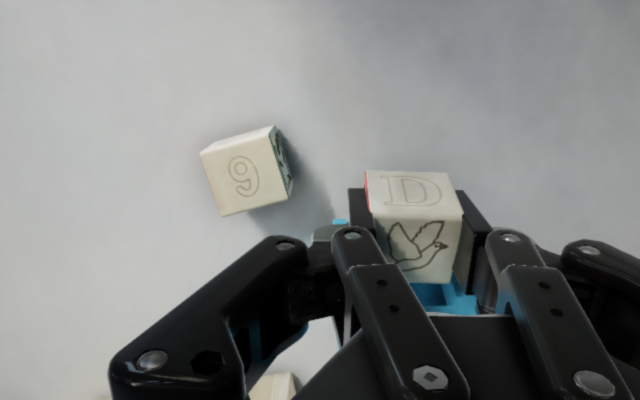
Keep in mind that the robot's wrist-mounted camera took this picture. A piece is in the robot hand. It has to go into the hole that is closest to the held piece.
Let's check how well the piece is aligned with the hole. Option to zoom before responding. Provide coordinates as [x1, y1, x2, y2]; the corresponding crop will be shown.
[290, 180, 500, 390]
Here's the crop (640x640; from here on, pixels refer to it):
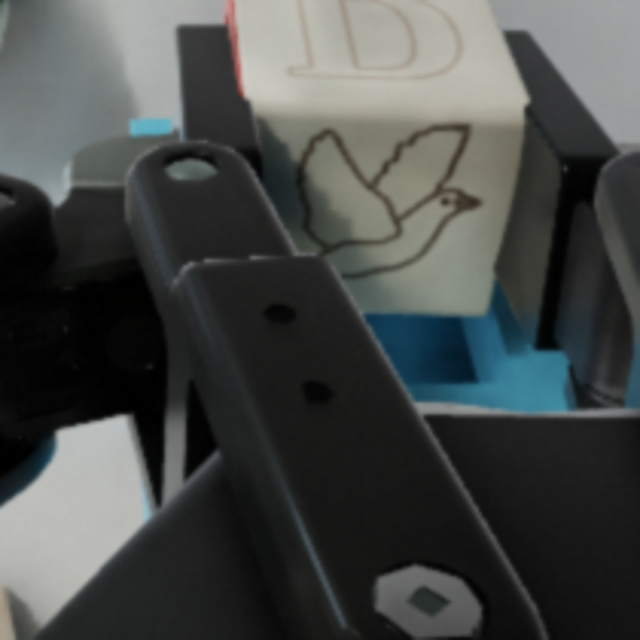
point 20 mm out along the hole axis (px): (374,175)

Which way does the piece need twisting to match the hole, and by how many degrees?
Counterclockwise, 3°

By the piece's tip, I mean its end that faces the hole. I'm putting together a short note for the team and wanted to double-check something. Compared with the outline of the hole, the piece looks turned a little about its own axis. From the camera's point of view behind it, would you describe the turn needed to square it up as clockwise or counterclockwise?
Counterclockwise

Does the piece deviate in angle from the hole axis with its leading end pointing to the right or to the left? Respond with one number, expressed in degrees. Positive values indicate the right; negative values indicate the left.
-1
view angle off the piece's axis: 51°

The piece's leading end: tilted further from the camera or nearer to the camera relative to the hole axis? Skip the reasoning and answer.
nearer

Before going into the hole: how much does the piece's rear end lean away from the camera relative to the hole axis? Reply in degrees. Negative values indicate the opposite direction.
8

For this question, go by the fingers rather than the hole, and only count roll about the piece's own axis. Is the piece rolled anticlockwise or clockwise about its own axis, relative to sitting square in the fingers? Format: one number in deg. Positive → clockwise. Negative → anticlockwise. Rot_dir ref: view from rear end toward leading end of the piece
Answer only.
1
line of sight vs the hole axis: 41°
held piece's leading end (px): (339,236)
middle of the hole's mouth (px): (359,286)
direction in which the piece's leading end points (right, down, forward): [-0.02, 0.84, 0.54]
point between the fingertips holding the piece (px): (343,103)

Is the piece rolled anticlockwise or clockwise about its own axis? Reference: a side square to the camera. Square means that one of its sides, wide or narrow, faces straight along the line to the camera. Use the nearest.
anticlockwise
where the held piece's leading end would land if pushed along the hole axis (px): (334,281)
